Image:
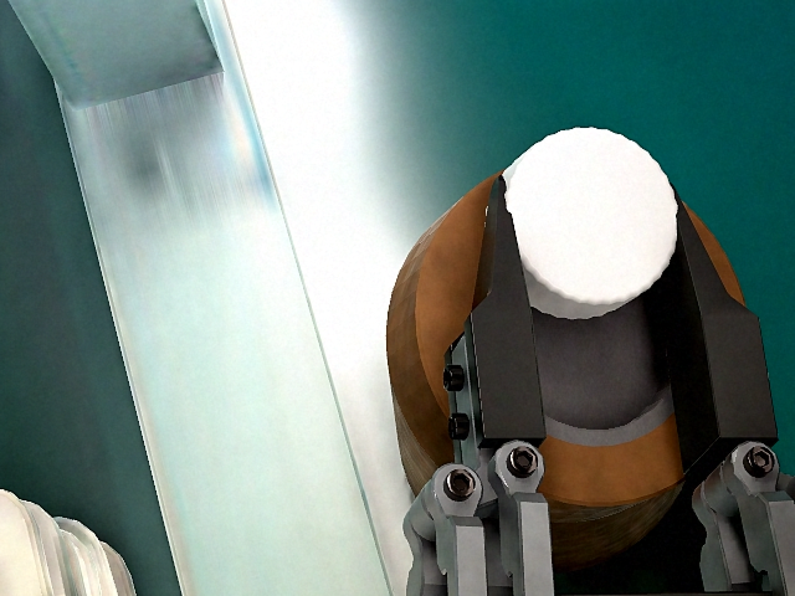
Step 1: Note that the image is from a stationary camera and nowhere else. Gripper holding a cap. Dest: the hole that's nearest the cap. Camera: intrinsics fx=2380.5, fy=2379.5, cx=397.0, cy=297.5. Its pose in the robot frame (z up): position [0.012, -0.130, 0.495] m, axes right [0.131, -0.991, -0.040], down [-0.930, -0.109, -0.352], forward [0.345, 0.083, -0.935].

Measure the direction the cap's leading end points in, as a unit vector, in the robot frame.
[0.11, 0.31, -0.95]
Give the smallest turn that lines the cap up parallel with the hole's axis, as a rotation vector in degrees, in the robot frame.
[3, 3, 1]
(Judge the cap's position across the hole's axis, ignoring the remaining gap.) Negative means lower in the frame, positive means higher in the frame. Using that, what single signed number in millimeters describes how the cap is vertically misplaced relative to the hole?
+19 mm
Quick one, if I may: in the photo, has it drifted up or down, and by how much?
Up, 19 mm
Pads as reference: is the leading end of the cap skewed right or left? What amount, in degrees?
0 degrees
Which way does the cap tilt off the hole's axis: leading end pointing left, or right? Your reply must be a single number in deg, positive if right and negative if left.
3
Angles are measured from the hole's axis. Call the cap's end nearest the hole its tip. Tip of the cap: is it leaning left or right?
Right.
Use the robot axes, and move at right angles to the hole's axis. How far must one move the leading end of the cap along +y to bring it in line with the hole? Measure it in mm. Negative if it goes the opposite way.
-7
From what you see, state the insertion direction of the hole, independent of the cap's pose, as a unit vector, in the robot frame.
[0.04, 0.35, -0.94]
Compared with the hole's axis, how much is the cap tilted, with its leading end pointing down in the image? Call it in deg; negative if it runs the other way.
-3
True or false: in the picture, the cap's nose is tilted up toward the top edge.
True
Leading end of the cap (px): (570, 231)
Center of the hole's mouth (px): (588, 327)
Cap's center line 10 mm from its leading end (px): (586, 220)
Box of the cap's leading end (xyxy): [484, 144, 654, 319]
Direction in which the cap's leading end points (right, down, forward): [-0.25, 0.20, 0.95]
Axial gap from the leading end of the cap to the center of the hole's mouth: 4 mm
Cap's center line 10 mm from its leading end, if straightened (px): (588, 217)
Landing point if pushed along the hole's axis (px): (562, 237)
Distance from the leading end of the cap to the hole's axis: 20 mm
